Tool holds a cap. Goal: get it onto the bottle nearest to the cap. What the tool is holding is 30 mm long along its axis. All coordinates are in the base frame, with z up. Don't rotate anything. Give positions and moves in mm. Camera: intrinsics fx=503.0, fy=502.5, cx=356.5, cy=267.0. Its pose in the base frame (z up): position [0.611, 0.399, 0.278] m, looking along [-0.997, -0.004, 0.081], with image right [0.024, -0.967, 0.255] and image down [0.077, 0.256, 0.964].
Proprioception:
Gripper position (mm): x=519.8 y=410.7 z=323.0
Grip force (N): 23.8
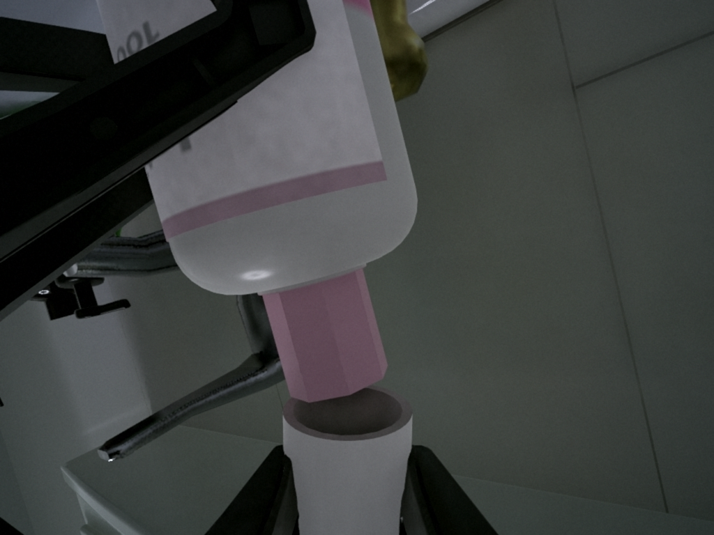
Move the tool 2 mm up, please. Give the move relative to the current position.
x=0.0 y=0.0 z=2.0
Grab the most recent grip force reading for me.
23.8 N
